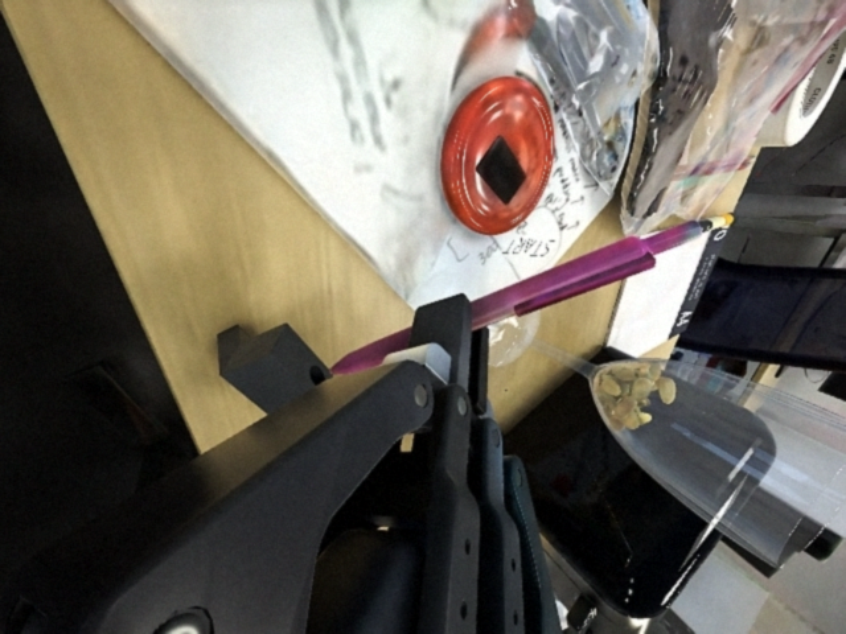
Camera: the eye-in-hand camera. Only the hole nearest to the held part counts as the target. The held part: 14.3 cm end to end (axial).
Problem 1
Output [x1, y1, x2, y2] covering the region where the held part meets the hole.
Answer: [240, 270, 420, 450]
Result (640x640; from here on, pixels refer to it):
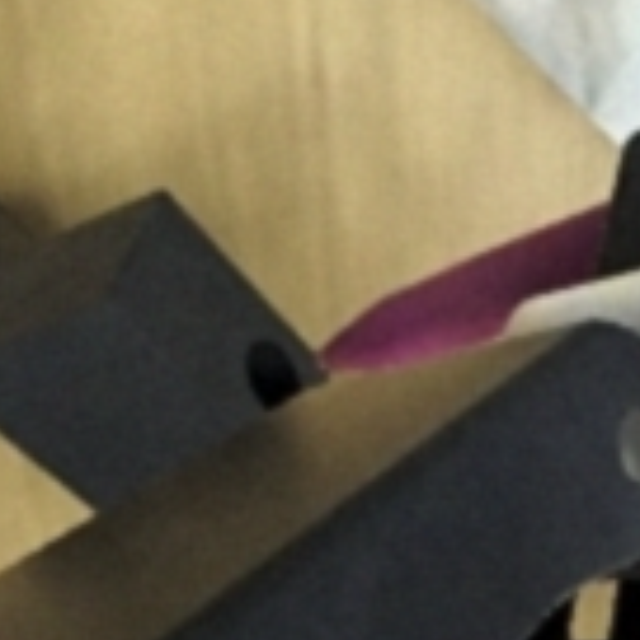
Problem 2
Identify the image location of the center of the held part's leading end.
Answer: [321, 361]
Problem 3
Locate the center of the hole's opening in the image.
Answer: [274, 378]
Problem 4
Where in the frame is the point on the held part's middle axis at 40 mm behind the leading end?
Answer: [571, 264]
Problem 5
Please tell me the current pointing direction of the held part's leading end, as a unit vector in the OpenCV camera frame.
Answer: [-0.85, 0.35, 0.40]
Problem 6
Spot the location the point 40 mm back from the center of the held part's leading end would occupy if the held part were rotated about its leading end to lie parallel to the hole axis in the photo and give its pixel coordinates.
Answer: [595, 256]
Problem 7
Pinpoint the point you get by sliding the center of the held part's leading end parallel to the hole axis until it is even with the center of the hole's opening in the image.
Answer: [241, 391]
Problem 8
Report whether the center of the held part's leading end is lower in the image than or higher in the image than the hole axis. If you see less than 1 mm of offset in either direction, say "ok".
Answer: ok
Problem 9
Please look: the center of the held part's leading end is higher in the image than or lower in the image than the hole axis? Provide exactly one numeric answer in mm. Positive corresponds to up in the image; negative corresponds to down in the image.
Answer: -0.1
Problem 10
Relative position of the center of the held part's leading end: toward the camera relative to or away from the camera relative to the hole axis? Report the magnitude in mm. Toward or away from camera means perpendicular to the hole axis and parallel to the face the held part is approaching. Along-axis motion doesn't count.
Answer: toward, 8.2 mm
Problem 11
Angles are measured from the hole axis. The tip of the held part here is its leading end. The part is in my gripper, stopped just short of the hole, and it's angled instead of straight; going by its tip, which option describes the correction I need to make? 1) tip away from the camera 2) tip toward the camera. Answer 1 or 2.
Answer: 2
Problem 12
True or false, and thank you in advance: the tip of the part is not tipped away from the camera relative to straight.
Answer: False
